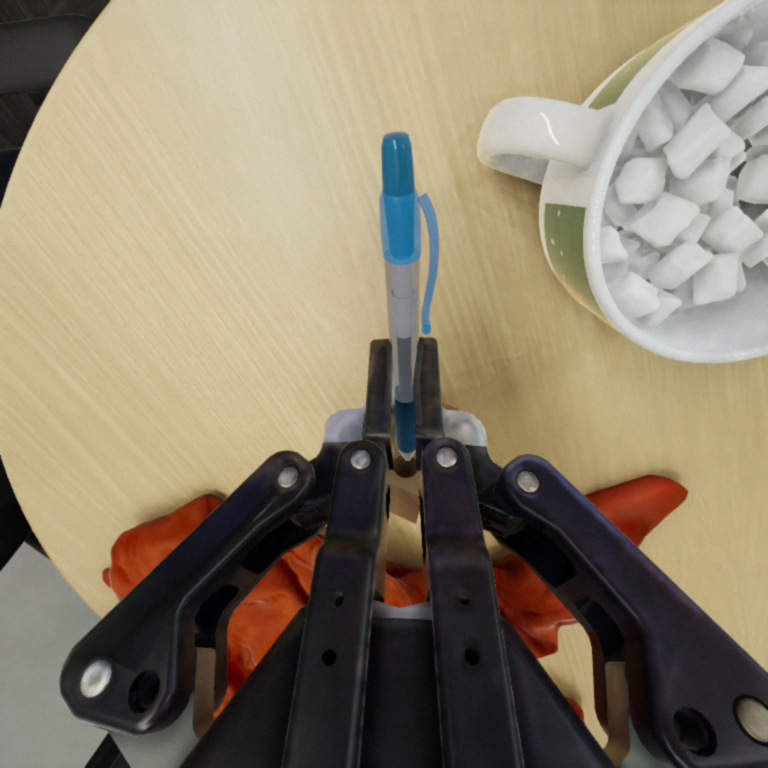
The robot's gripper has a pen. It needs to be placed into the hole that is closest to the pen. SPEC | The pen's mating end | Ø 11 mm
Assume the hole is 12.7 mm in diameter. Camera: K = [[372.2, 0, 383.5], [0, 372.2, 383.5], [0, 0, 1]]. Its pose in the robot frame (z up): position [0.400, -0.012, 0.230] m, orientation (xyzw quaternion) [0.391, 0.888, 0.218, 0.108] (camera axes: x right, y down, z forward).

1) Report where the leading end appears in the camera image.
(407, 459)
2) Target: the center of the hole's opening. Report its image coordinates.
(405, 466)
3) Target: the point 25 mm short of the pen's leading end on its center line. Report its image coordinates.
(407, 431)
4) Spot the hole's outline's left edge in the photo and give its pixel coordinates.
(393, 463)
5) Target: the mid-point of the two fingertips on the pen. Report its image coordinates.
(404, 357)
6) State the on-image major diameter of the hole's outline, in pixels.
25
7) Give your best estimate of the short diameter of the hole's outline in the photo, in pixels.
23
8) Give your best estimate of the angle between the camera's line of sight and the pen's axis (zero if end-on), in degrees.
28
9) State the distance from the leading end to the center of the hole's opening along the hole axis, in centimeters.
0.7
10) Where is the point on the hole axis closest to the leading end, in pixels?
(406, 459)
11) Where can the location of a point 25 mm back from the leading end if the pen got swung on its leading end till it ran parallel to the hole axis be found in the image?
(412, 431)
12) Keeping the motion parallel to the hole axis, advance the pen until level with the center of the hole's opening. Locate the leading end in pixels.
(406, 466)
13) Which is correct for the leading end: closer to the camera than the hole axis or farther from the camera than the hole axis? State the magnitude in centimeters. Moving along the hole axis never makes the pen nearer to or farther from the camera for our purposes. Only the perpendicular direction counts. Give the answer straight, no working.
0.0 cm
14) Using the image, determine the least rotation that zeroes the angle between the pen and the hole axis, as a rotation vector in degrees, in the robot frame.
[-1, -1, -5]
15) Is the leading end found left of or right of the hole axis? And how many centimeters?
0.0 cm
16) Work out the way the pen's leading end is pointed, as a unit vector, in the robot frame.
[0.65, 0.66, -0.38]
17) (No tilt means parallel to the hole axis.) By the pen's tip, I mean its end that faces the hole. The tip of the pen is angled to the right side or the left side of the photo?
It is angled to the right side.
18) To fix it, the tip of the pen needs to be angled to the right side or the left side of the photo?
It needs to be angled to the left side.
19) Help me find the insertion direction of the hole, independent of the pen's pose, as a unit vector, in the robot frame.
[0.71, 0.59, -0.38]
